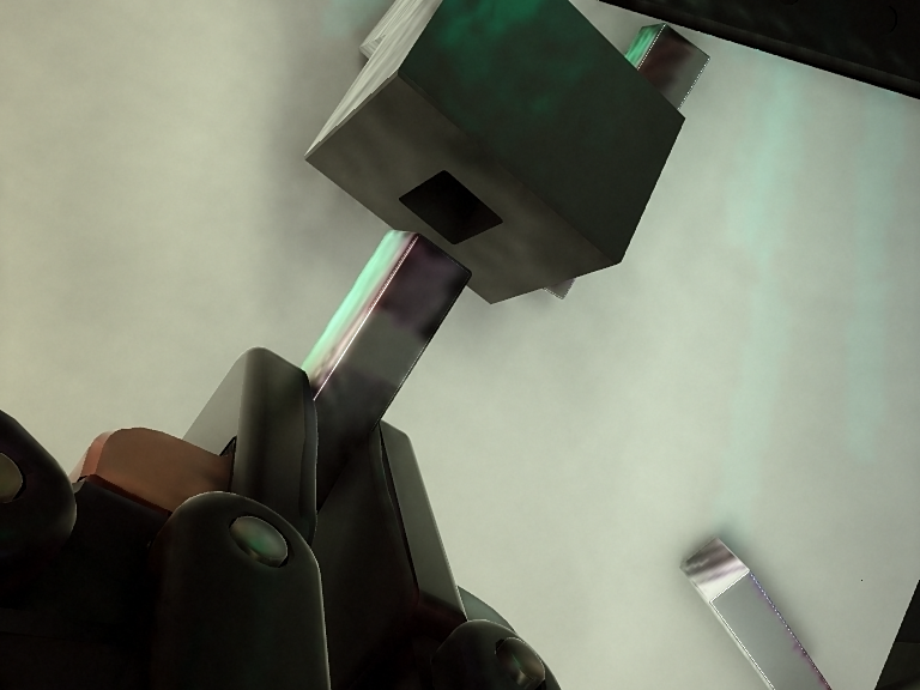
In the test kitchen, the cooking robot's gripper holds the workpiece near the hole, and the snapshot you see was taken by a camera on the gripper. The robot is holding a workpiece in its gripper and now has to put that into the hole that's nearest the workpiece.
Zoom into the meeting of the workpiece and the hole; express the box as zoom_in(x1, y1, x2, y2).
zoom_in(210, 60, 650, 500)
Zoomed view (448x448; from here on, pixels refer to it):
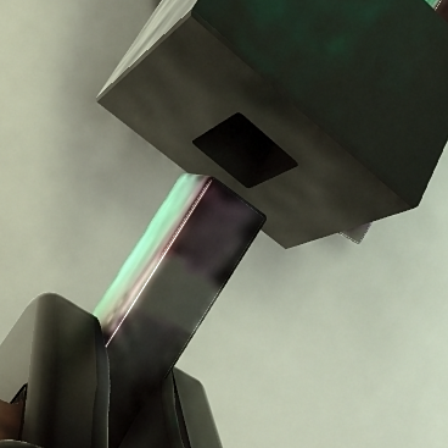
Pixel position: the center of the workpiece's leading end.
[224, 193]
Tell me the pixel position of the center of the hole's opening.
[243, 152]
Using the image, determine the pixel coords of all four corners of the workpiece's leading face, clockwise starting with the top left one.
[181, 171], [211, 174], [271, 217], [236, 210]
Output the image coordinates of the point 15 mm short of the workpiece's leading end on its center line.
[159, 295]
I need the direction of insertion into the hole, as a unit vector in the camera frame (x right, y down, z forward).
[0.42, -0.82, 0.38]
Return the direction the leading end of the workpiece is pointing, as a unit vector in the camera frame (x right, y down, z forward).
[0.54, -0.84, 0.07]
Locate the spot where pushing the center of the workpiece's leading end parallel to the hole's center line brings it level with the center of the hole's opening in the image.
[254, 141]
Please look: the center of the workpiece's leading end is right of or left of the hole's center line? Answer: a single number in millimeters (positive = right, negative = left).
0
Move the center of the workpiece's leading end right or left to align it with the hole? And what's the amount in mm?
0 mm
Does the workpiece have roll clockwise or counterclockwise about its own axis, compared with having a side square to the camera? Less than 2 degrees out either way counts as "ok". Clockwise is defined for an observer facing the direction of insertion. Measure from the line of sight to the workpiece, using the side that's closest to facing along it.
clockwise
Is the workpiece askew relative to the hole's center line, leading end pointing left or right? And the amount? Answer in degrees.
3 degrees right
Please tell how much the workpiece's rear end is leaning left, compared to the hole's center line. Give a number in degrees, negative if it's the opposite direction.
3
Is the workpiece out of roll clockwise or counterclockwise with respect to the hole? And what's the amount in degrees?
1 degree clockwise
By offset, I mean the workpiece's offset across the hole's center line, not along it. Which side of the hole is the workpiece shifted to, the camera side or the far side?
The camera side, 4 mm.
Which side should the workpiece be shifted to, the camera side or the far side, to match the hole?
The far side, 4 mm.
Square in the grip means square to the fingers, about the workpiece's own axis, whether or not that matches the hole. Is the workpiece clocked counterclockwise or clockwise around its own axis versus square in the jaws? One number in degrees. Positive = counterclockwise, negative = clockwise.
0
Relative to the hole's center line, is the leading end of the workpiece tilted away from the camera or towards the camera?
towards
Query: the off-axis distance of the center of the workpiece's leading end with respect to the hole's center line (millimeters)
4
